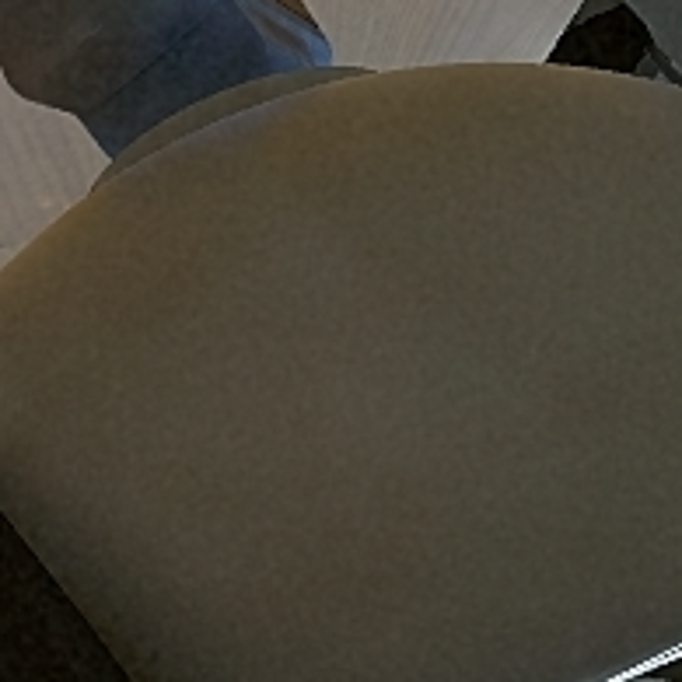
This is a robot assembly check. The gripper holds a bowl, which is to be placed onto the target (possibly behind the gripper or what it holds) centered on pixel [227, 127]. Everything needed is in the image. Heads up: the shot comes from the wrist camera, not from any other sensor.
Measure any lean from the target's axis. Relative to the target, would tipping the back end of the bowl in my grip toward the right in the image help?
Yes

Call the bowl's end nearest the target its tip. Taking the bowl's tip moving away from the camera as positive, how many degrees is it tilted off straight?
4.3°

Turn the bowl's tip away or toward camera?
toward

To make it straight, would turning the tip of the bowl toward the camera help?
Yes
